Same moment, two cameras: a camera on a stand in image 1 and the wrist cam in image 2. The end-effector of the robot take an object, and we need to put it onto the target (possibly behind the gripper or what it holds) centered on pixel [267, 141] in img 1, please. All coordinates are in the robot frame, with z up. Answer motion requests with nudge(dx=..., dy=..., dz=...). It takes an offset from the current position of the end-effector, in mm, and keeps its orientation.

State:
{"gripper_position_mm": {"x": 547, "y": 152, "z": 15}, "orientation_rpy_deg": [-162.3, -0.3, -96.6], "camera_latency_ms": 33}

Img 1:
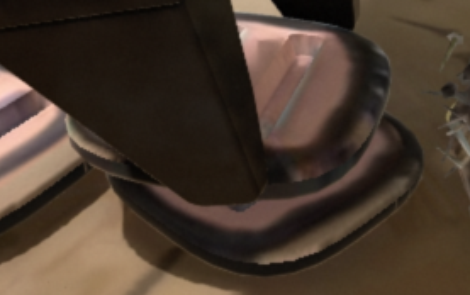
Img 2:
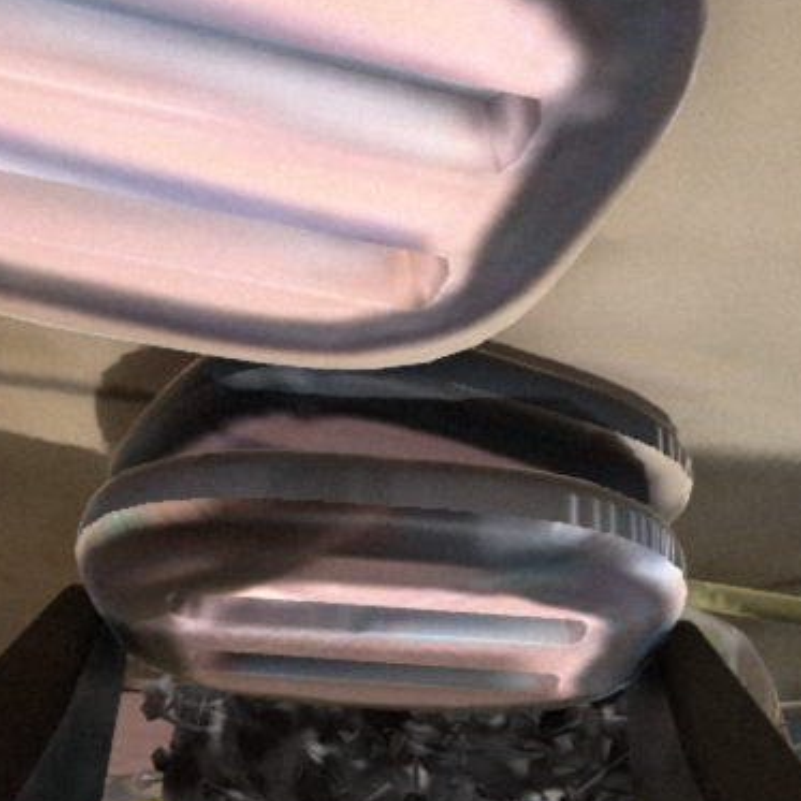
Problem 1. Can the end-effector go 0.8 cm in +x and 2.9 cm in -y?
nudge(dx=8, dy=-29, dz=0)
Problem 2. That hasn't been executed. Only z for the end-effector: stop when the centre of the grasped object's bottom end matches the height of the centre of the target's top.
nudge(dx=0, dy=0, dz=-5)
